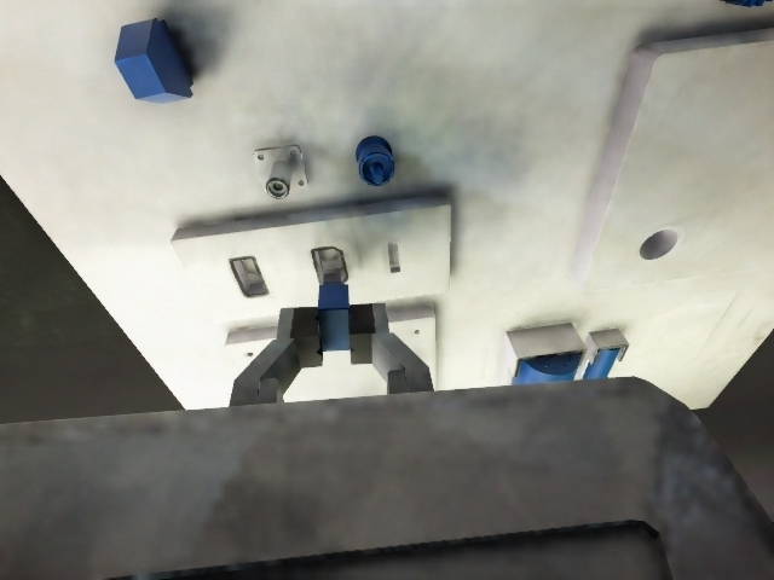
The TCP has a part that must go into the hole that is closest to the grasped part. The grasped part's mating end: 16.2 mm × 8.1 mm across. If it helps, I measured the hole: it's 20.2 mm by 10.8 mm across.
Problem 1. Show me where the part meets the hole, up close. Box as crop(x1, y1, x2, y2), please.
crop(240, 230, 420, 410)
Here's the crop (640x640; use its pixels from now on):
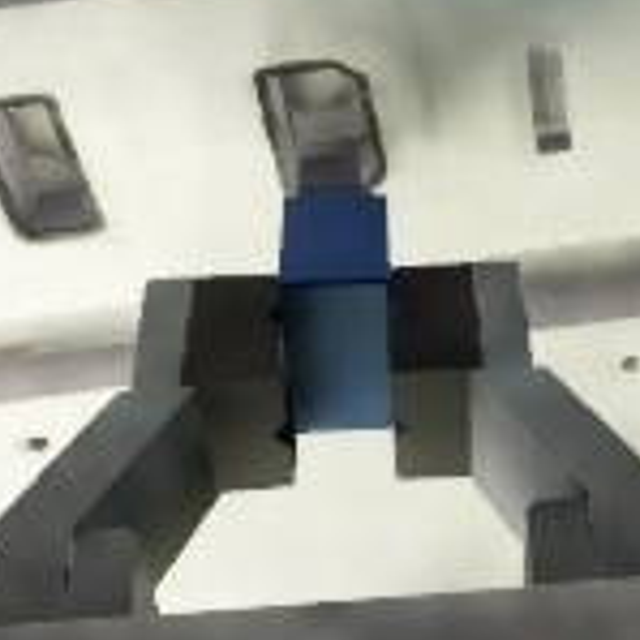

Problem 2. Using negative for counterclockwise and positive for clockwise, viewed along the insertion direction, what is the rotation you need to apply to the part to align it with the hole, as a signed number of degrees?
-7°

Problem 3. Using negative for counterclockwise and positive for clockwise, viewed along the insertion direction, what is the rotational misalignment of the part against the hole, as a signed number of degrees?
+7°

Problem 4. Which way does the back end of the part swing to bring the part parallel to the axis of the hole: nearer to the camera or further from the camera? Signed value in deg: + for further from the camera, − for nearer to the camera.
9

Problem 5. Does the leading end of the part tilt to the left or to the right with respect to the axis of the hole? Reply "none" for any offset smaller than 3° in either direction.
none

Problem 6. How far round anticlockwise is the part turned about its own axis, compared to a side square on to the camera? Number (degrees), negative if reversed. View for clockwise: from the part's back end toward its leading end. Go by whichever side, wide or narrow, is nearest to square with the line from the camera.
3

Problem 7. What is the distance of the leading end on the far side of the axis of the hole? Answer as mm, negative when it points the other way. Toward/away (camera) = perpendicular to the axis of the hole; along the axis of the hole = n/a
5

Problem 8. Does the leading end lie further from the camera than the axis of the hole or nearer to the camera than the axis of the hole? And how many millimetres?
further, 5 mm

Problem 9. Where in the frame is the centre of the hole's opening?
(324, 135)

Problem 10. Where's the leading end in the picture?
(340, 241)

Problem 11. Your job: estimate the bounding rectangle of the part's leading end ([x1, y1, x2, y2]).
[302, 183, 376, 296]

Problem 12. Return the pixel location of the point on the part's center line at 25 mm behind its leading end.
(340, 371)

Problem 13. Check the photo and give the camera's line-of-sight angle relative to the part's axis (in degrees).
34°

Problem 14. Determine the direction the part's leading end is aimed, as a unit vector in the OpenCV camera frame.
[-0.11, -0.54, 0.83]

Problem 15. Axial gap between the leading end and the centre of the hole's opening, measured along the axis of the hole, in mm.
14 mm

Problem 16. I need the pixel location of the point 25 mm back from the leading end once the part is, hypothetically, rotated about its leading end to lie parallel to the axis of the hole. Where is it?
(341, 396)

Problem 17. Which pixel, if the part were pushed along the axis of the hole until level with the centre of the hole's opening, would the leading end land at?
(340, 167)
